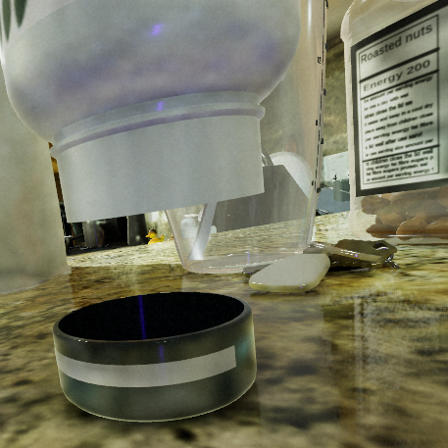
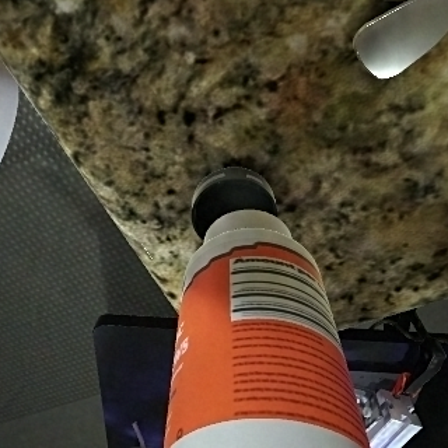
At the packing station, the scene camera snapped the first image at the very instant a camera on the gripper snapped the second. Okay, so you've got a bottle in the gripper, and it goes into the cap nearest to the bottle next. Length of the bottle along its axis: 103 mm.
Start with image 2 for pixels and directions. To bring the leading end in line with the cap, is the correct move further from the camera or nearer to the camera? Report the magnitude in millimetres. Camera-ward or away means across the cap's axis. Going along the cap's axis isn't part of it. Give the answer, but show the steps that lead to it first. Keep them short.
Image 2: leading end at [247, 246], cap at [234, 217]
Image 1: leading end at [160, 207], cap at [147, 311]
Let g be the gap along the axis, d the offset away from image 2's camera, and s the offset to the right in image 2
s ≈ 4.6 mm
In image 2 it looks 12.3 mm out along the axis: 0.53 g + 0.85 d - 0.02 s = 12.3
In image 1 it looks 19.8 mm out along the axis: 0.97 g - 0.23 d + 0.04 s = 19.8
Solving: g = 20.6 mm, d = 1.7 mm
Answer: Nearer, 1.7 mm
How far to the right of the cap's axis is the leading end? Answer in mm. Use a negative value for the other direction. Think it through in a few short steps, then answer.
Leading end at [247, 246], cap at [234, 217]
Gap along the axis ≈ 20.6 mm
Pushed straight in, it lands at [244, 220]
Its miss has a component of 10.1 px to the right
Scale that way ≈ 2.18 px/mm
Offset = 10.1 / 2.18 = 4.6 mm
Answer: 4.6
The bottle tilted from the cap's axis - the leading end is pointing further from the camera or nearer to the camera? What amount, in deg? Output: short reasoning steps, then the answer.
If it were straight, the bottle would be seen about 36° from end-on
It's seen about 39° from end-on
Its rear end leans 39 - 36 = 3° further from the camera, so its leading end points nearer to the camera
Answer: Nearer, 3°
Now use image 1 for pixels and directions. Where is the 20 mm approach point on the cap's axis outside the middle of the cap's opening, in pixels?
[136, 214]
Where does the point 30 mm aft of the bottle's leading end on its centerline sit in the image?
[140, 39]
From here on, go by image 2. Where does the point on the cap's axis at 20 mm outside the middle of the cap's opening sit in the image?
[236, 242]
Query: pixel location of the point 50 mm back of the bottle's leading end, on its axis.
[255, 344]
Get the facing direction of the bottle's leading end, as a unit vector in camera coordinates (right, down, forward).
[0.08, -0.52, 0.85]
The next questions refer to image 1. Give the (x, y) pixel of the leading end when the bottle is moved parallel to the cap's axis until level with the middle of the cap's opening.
[171, 310]
